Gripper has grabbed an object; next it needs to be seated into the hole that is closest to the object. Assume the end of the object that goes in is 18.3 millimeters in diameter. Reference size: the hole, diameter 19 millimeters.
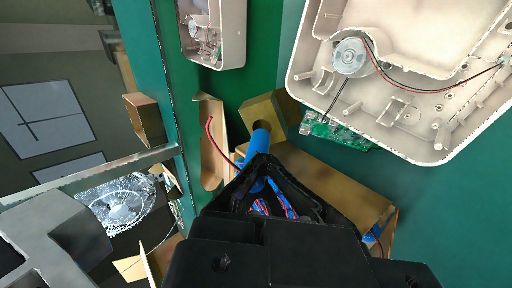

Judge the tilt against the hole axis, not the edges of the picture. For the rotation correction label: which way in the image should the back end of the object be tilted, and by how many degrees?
Left, 2.8°
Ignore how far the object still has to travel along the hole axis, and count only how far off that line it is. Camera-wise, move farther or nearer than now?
Nearer
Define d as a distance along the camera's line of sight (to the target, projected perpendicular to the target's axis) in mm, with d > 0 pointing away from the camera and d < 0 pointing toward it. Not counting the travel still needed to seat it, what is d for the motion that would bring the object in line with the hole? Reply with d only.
-5.5
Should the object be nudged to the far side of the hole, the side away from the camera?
No
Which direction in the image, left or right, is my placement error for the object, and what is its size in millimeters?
Right, 1.7 mm
